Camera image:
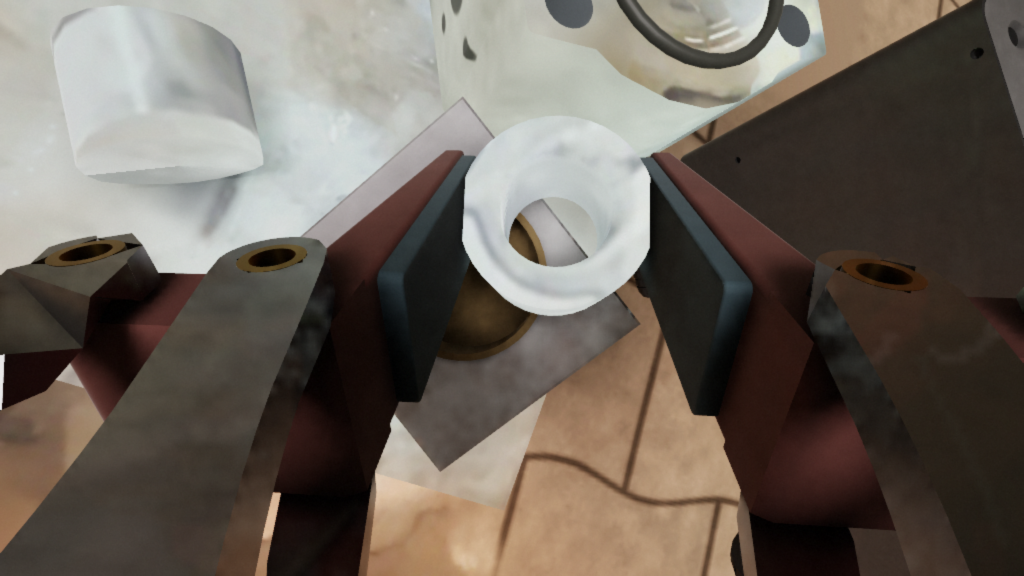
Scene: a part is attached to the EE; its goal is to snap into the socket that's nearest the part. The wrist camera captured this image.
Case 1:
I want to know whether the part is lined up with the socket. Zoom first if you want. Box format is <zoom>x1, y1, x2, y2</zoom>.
<zoom>280, 0, 830, 550</zoom>
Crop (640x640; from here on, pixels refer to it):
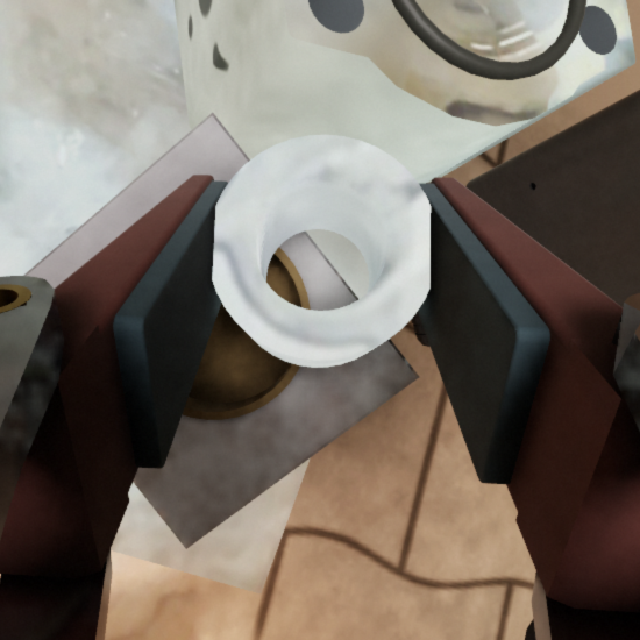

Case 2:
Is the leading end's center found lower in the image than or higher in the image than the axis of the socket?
higher

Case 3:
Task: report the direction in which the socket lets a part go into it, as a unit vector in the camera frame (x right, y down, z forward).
[0.09, -0.09, 0.99]

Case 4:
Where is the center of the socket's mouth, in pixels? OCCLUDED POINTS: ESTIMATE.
(210, 321)

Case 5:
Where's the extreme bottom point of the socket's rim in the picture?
(211, 412)

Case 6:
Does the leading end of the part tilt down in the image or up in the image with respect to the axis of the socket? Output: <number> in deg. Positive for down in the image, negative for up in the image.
11

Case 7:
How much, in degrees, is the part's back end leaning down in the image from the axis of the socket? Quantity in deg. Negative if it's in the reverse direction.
-11

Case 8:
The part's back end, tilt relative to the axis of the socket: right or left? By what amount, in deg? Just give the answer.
1 degree right

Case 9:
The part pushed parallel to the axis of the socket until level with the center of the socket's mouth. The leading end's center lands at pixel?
(317, 279)

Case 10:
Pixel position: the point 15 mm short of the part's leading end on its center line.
(319, 262)

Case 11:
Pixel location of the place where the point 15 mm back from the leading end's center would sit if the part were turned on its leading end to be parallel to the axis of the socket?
(317, 277)

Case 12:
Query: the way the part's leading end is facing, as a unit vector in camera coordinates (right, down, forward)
[0.06, 0.10, 0.99]

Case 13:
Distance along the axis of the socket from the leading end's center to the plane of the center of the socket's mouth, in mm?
Unclear when looking along the axis: probably 0 to 7 mm. A look from the side would help.

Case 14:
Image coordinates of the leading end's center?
(317, 279)

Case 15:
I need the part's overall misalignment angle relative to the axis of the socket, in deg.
11
